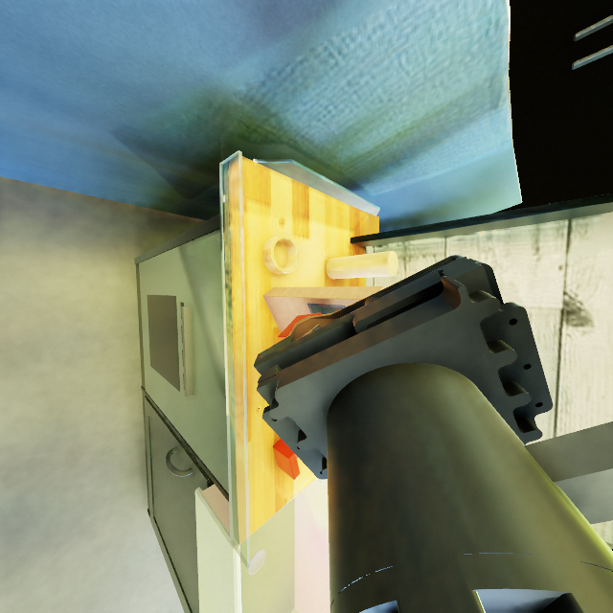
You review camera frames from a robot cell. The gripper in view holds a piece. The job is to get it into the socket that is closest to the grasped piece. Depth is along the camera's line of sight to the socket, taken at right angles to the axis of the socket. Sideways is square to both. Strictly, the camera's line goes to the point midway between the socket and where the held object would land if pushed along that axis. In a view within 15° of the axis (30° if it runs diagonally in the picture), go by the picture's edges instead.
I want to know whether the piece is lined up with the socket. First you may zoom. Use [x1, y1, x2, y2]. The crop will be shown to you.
[280, 280, 380, 380]
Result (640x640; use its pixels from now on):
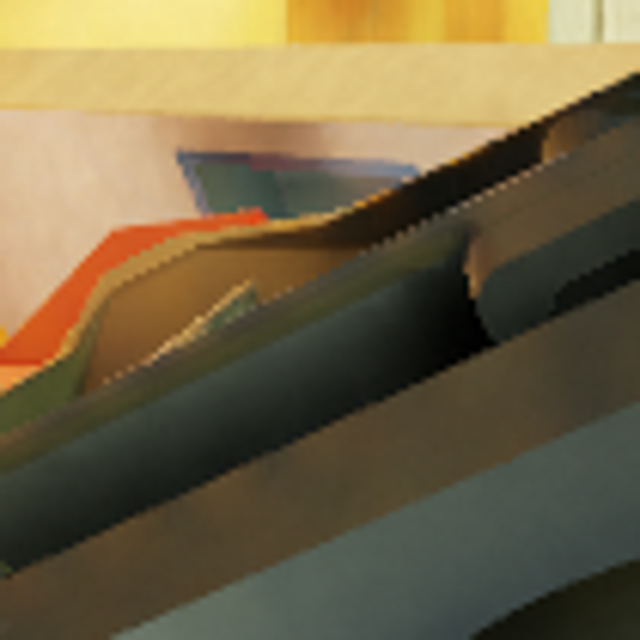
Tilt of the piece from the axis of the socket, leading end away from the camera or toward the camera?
Toward
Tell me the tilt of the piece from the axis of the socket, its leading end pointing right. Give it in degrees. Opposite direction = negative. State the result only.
-3
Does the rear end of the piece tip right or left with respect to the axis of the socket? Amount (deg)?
Right, 3°
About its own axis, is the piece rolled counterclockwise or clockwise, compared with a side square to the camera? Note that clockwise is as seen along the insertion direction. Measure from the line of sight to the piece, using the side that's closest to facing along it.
Clockwise
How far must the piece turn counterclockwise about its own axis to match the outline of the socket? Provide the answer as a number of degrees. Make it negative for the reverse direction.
-12
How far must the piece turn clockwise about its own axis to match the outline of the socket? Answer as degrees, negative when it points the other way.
12
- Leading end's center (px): [240, 300]
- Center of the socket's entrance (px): [330, 272]
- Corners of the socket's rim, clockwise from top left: [191, 163], [404, 178], [476, 387], [268, 350]
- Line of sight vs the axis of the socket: 53°
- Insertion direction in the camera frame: [0.60, -0.55, 0.58]
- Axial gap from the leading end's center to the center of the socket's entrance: 11.5 mm
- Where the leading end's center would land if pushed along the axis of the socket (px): [288, 250]
